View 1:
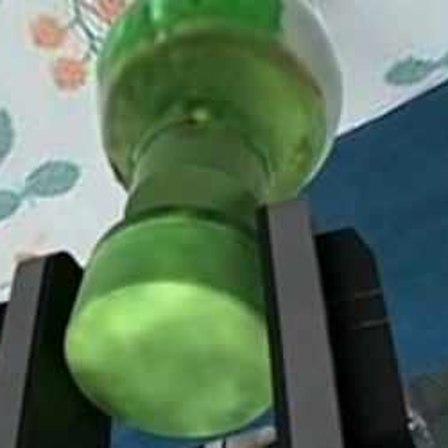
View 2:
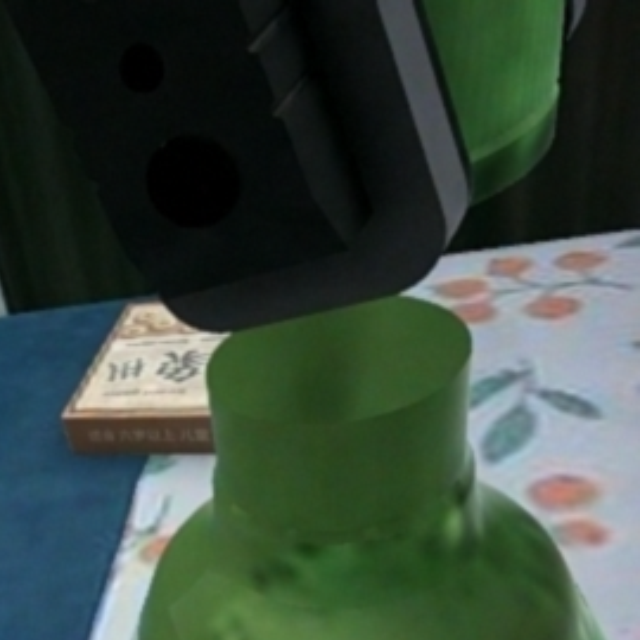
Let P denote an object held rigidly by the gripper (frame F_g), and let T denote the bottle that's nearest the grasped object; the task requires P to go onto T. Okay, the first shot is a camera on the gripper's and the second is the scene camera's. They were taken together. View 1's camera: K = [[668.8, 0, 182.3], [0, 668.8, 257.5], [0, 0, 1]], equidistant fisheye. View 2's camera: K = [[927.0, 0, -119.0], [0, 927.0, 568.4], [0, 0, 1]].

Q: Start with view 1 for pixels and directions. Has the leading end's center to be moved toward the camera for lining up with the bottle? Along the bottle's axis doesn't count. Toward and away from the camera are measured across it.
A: No
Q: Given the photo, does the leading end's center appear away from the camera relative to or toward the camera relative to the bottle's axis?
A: Toward
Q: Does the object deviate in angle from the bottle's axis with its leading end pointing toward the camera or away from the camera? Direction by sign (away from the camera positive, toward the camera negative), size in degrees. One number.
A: +1
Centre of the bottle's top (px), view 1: [193, 227]
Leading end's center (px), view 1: [186, 289]
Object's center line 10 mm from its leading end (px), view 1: [179, 335]
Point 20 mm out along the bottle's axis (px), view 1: [180, 303]
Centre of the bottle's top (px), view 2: [330, 353]
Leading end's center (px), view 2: [344, 165]
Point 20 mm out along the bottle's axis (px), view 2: [319, 164]
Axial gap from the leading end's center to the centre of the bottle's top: 20.6 mm
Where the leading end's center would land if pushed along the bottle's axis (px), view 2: [353, 365]
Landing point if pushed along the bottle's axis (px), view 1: [199, 212]
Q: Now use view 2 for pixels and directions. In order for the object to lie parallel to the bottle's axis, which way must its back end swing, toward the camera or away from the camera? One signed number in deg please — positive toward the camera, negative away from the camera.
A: -1
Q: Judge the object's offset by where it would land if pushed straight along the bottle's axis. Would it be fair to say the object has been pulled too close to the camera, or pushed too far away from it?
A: pulled
